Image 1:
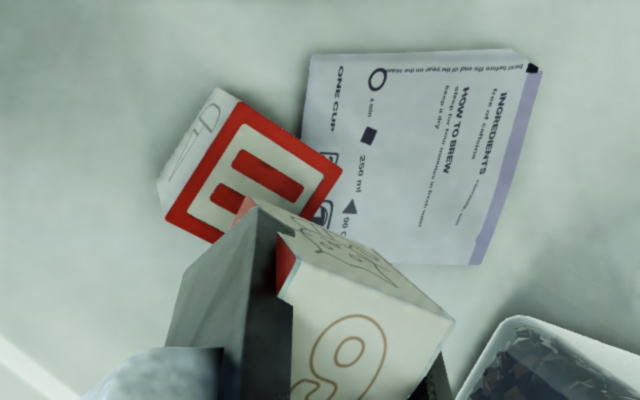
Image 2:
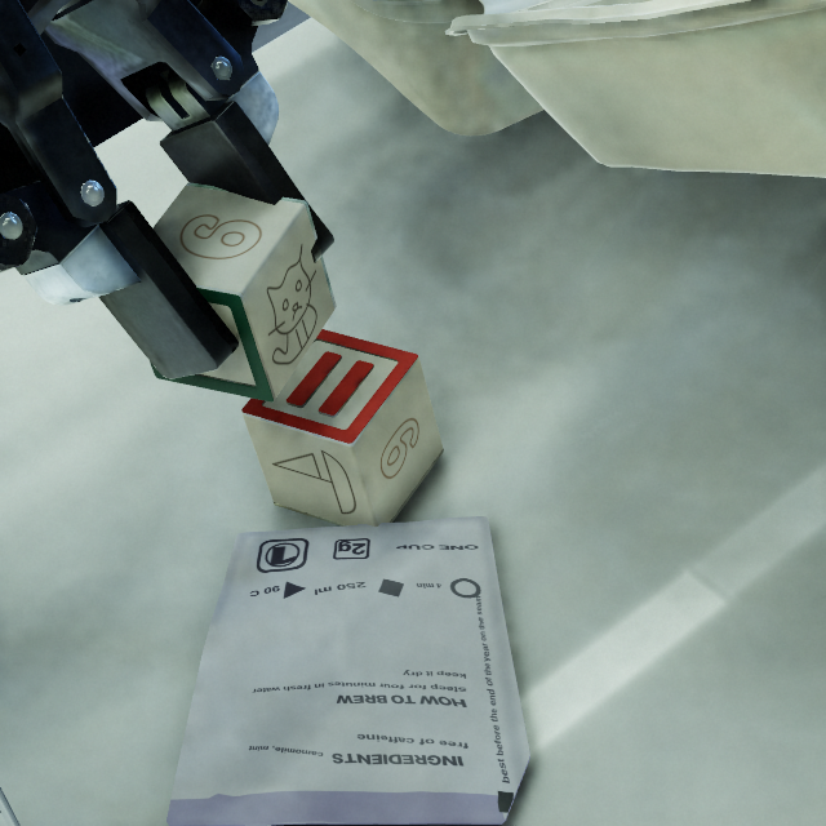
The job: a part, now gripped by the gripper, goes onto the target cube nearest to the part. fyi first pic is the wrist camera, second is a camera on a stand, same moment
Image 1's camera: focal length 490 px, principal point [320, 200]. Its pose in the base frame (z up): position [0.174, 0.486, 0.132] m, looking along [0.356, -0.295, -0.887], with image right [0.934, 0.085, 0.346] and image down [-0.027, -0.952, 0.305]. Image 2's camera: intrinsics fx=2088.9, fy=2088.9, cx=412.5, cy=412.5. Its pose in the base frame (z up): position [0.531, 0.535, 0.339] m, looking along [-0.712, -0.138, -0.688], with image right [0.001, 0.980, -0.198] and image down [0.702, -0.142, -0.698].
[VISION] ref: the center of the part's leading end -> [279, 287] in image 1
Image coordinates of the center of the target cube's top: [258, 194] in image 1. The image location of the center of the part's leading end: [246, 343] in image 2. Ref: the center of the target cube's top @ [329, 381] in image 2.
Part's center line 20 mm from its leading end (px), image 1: [313, 342]
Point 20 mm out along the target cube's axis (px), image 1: [284, 226]
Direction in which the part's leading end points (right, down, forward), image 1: [-0.35, -0.29, 0.89]
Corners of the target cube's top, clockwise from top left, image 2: [309, 323], [420, 353], [351, 444], [238, 410]
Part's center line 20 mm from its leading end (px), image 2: [224, 273]
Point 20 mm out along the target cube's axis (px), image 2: [308, 315]
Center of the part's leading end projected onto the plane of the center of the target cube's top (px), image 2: [265, 395]
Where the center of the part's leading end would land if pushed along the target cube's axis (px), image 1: [260, 254]

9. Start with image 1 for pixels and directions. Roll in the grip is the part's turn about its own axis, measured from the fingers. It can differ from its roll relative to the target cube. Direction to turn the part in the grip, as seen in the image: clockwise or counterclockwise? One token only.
clockwise

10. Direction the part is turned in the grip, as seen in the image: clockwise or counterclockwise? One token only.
counterclockwise

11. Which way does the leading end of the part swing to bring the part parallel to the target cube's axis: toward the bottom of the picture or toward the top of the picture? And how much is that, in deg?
1° up

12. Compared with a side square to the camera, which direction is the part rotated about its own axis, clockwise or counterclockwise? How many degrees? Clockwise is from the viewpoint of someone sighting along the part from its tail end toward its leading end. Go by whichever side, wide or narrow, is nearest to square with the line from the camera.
34° counterclockwise

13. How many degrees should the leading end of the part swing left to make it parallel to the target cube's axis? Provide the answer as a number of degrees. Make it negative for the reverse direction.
0

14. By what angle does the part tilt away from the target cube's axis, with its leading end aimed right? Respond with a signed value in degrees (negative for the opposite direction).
0

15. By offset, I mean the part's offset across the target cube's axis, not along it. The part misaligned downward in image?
Yes

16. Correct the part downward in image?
No

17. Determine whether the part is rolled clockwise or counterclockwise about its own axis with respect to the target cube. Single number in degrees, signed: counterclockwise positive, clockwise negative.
6
